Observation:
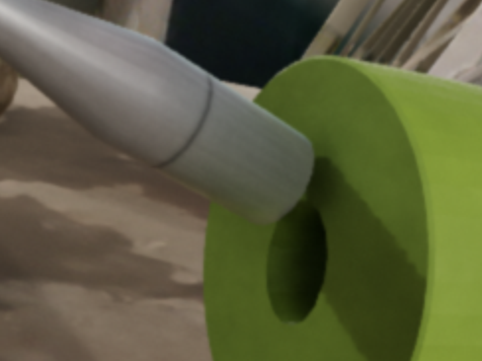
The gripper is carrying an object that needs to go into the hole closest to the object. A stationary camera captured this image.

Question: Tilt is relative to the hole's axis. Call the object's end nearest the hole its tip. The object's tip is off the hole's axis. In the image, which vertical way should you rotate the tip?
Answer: Up

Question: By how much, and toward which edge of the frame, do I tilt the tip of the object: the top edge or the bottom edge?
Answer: 17° toward the top edge

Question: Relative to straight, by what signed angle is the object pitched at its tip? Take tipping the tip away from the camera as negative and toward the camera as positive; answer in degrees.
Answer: -12°

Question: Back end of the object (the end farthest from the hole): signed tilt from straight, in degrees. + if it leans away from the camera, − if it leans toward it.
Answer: -12°

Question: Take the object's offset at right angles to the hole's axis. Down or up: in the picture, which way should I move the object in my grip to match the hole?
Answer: down

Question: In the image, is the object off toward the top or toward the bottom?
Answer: Top

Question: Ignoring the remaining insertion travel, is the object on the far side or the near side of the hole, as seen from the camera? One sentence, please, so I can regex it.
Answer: It is on the near side.

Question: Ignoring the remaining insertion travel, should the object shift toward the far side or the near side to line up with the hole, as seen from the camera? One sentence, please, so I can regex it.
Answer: It should shift toward the far side.

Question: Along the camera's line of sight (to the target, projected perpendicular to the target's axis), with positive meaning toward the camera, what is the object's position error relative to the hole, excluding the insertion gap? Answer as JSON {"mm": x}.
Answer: {"mm": 2}
